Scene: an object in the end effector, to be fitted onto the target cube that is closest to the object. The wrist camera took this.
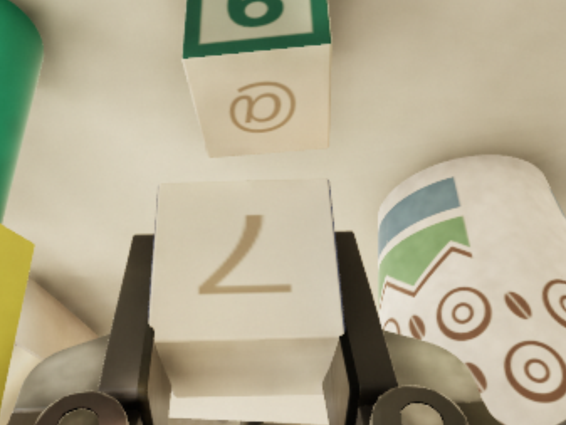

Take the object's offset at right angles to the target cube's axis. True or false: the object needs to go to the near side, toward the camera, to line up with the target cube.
True
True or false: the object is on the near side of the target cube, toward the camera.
False
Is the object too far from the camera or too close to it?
Too far from the camera, by 1.7 mm.
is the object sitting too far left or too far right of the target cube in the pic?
too far left
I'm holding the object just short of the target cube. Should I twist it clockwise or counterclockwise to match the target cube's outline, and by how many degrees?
Counterclockwise, 5 degrees.
